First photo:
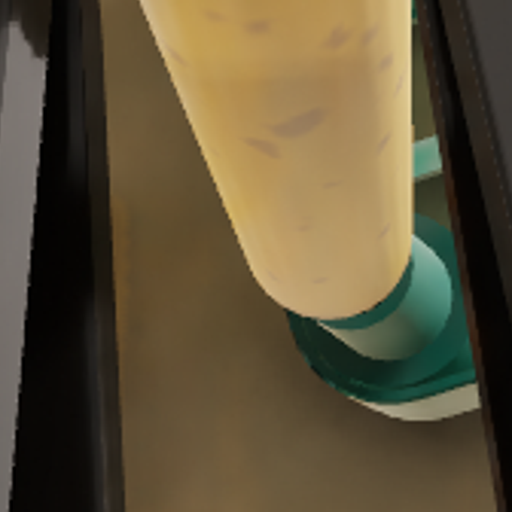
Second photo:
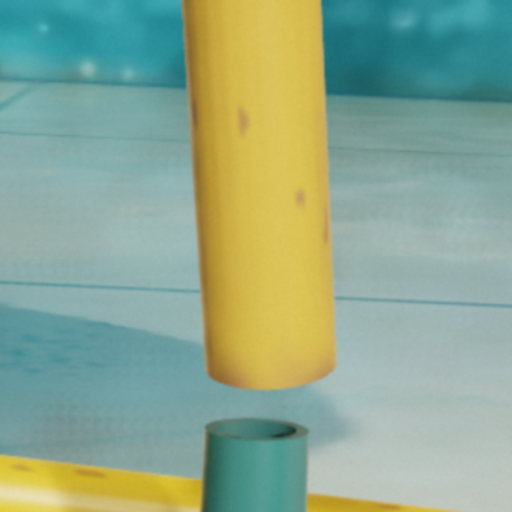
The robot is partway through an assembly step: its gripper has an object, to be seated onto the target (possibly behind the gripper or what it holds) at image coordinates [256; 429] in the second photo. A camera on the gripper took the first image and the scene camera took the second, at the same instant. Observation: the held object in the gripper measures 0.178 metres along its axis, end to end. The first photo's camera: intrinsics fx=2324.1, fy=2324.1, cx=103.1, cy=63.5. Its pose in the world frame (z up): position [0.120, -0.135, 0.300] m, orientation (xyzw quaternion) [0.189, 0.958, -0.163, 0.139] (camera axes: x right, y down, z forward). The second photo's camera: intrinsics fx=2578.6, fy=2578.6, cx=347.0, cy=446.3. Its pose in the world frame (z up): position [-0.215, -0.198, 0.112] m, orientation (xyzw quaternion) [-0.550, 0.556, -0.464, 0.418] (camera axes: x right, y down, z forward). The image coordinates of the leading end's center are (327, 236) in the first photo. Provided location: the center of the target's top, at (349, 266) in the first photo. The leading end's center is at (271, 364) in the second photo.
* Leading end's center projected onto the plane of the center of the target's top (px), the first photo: (347, 251)

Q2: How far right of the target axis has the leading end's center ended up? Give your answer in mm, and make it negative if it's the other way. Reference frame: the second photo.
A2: 1.8

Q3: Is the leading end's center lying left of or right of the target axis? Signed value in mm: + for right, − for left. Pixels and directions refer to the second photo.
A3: 1.8
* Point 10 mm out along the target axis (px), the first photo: (330, 251)
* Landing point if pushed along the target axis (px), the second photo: (268, 430)
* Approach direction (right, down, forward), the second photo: [-0.05, 0.97, 0.22]
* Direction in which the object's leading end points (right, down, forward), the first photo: [0.13, 0.25, 0.96]

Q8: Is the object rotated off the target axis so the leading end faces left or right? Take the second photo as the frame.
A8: Right

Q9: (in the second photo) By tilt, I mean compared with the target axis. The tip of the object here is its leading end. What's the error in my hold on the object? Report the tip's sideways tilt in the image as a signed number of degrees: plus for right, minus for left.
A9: 5°
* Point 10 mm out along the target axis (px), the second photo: (259, 363)

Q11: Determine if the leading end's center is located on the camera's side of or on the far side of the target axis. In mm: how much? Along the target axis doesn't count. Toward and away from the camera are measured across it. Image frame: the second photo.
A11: Camera's side, 0.4 mm
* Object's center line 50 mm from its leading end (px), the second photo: (253, 34)

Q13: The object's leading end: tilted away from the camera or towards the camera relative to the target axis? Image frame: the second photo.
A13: Away
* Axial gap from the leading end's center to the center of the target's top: 9.9 mm
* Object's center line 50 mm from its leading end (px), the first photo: (309, 144)

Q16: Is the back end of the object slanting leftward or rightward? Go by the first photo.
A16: It slants rightward.

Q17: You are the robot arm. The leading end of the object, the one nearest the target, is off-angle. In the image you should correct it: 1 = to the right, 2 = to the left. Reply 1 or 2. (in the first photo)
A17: 1
